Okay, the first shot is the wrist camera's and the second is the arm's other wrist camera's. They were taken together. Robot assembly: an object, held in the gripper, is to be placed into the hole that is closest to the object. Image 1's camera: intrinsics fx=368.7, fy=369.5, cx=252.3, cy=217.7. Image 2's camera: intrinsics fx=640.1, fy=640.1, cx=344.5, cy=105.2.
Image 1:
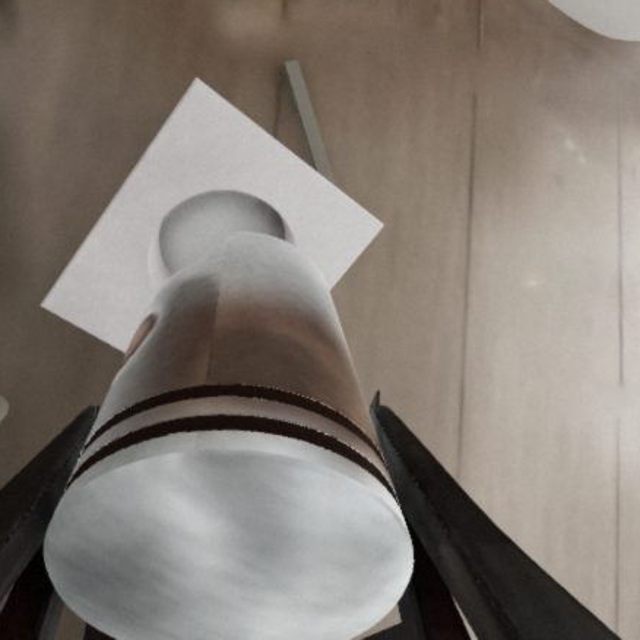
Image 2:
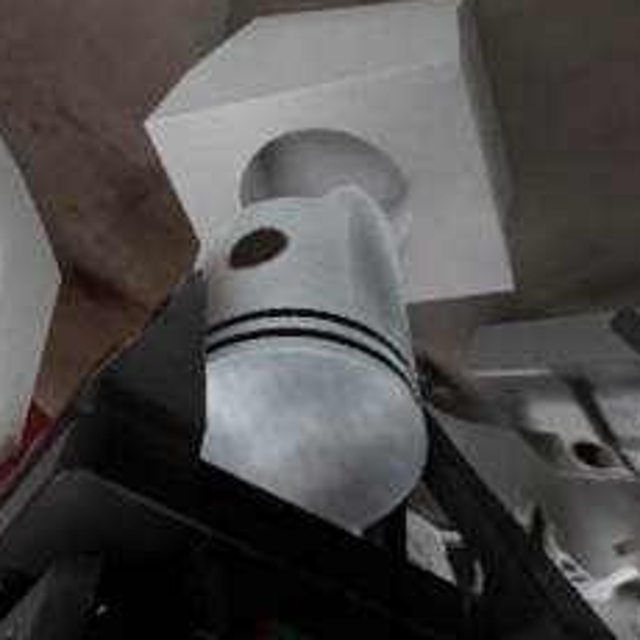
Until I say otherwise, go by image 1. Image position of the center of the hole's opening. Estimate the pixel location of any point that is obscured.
(223, 263)
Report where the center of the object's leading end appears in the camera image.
(242, 311)
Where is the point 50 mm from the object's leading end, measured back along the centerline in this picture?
(235, 442)
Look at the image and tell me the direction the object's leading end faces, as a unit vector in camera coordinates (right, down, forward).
[0.01, -0.38, 0.92]
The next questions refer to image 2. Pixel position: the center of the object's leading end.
(299, 253)
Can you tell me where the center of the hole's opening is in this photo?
(324, 204)
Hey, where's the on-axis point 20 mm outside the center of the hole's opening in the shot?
(316, 237)
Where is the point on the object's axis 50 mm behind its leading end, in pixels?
(292, 370)
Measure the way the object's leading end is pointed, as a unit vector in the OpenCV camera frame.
[-0.03, -0.41, 0.91]
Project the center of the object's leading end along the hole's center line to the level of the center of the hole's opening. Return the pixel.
(318, 189)
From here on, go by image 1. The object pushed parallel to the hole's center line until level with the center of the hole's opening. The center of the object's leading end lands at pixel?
(237, 271)
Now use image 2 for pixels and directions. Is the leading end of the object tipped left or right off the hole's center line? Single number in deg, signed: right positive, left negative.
-8
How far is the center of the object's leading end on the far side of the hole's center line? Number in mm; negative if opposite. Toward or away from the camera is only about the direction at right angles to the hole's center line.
-6.1
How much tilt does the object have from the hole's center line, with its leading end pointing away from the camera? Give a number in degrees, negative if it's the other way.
6
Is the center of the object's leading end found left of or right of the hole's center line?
left
